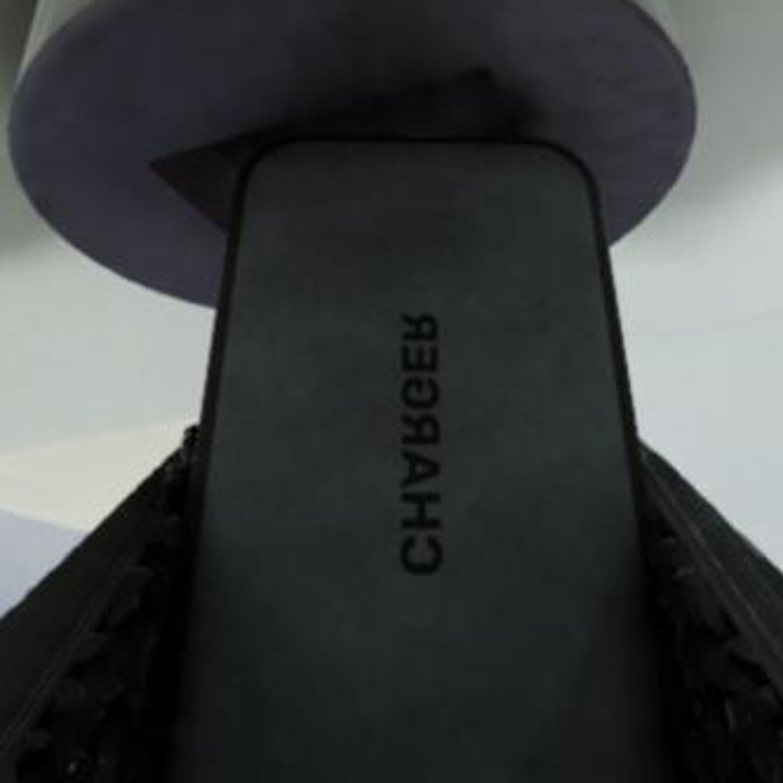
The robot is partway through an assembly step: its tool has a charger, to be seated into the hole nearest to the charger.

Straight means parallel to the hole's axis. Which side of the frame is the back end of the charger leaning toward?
Left

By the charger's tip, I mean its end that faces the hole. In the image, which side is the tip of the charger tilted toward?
Right

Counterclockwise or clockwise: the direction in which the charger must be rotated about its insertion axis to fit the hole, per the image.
counterclockwise

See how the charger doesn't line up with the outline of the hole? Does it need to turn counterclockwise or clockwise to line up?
counterclockwise

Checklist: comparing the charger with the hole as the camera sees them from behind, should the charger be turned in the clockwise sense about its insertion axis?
No

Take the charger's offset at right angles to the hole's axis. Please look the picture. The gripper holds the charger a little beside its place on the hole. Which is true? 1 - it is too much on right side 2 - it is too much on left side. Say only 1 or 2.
1

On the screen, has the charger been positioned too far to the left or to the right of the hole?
It has been positioned too far to the right.

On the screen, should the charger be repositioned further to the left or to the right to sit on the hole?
It should be repositioned further to the left.

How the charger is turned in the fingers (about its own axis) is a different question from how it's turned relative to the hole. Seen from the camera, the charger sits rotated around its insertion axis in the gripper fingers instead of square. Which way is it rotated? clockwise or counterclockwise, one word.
clockwise

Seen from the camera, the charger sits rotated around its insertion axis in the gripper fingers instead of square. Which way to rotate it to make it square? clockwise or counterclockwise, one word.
counterclockwise

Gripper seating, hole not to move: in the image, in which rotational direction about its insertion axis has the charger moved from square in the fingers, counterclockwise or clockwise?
Clockwise
